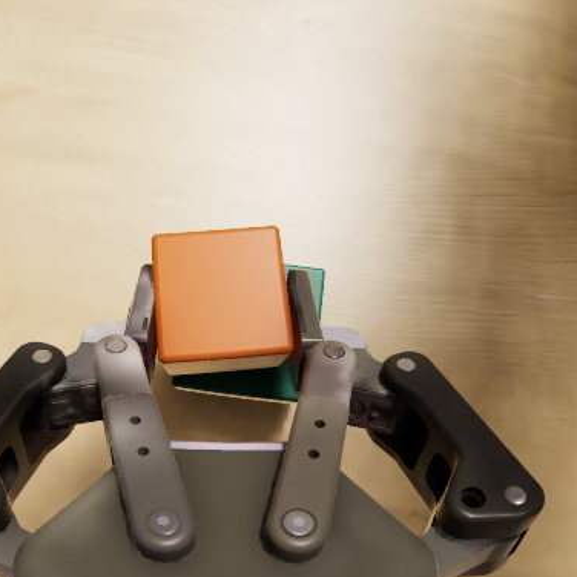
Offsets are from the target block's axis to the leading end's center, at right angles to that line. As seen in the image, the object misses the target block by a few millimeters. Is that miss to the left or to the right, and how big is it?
To the left, 11 mm
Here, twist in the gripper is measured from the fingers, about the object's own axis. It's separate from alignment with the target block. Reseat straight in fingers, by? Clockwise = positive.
+6°
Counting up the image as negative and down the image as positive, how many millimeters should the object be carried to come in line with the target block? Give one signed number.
+3 mm
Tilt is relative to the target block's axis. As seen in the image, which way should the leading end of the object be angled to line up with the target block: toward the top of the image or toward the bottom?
top
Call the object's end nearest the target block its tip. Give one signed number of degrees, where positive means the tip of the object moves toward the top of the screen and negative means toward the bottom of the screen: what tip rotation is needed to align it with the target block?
3
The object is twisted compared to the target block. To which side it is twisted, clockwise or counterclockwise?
Counterclockwise
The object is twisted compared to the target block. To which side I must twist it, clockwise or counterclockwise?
Clockwise
